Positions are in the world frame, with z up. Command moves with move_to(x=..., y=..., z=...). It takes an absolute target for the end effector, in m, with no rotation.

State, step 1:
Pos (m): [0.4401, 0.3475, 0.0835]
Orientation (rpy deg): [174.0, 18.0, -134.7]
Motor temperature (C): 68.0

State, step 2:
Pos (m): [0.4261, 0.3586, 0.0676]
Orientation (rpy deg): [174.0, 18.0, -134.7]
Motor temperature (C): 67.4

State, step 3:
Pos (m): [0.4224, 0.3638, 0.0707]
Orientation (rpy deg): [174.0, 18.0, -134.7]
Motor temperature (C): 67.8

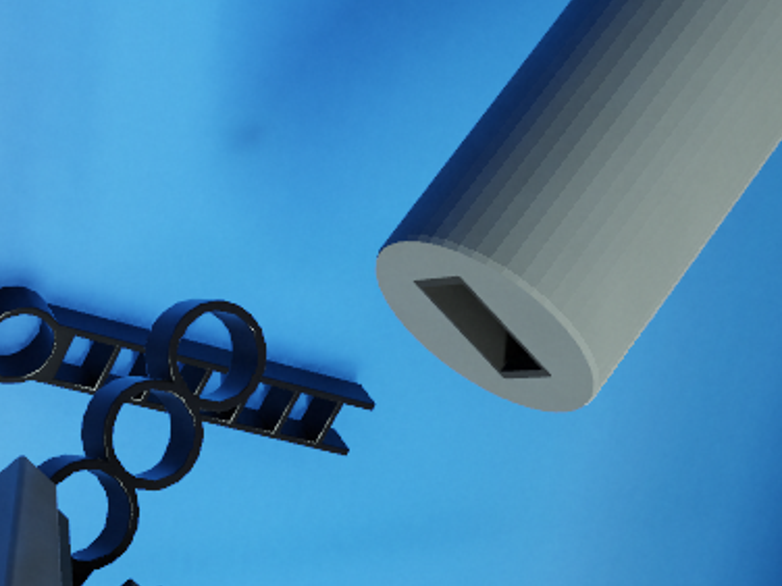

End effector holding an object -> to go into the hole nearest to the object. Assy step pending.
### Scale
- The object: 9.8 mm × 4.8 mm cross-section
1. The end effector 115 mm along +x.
move_to(x=0.5374, y=0.3638, z=0.0707)
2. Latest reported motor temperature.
67.8 C
